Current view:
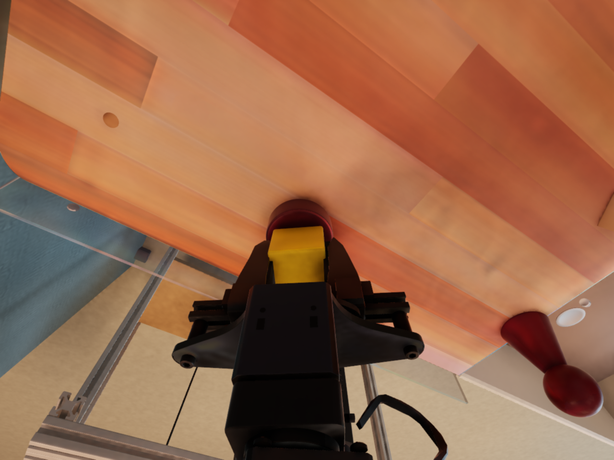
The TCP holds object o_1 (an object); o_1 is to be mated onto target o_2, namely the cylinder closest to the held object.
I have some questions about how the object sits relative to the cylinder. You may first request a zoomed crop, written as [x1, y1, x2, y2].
[240, 190, 350, 300]
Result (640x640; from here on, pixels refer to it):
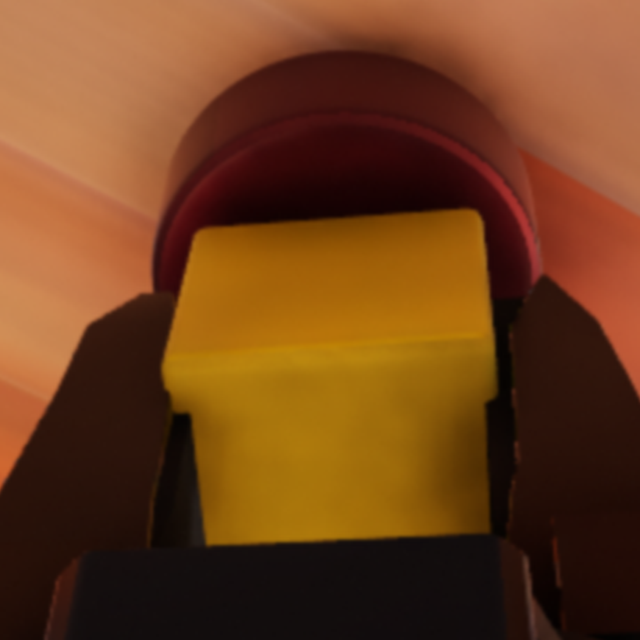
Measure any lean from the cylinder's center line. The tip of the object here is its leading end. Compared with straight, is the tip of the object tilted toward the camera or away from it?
The tip is tilted 8° away from the camera.
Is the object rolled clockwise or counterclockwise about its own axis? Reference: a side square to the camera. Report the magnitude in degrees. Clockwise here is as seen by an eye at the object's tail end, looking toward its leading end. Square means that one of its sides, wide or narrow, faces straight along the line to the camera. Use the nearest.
8° counterclockwise
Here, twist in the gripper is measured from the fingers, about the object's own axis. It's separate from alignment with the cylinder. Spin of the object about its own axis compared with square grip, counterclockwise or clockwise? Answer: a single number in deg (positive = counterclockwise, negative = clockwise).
+2
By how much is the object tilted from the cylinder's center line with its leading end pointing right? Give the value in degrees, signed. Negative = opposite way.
+1
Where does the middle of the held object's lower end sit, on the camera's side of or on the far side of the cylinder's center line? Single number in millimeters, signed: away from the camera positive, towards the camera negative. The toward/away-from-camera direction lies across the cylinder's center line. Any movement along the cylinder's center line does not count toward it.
+3.1
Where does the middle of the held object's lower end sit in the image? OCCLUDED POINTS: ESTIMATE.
(349, 339)
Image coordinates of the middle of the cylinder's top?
(346, 290)
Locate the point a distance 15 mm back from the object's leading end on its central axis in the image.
(345, 410)
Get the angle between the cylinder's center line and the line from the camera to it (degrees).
34
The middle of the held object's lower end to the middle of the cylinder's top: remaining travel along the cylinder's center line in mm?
4.7 mm
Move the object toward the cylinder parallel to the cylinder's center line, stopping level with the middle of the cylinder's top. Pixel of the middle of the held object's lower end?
(349, 313)
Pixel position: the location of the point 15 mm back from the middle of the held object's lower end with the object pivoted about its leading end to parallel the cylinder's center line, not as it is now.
(348, 427)
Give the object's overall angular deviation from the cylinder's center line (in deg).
8
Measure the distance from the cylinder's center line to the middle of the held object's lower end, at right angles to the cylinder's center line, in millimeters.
3.1
